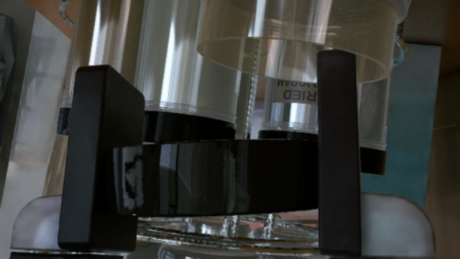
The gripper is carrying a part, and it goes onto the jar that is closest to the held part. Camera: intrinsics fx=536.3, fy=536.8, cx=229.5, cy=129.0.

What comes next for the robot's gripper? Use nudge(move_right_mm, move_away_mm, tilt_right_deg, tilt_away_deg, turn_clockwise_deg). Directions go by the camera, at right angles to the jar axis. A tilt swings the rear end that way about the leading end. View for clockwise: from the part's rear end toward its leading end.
nudge(12.6, -1.1, -11, 1, 0)
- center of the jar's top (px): (291, 63)
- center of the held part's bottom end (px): (217, 147)
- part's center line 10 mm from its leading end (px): (219, 196)
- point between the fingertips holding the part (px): (221, 68)
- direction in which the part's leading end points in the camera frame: [-0.04, -0.99, 0.09]
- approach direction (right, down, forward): [0.15, -0.99, 0.07]
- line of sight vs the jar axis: 78°
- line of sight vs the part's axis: 87°
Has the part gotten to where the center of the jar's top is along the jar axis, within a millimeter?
no
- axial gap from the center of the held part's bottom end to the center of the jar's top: 19.3 mm
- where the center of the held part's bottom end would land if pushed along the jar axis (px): (231, 56)
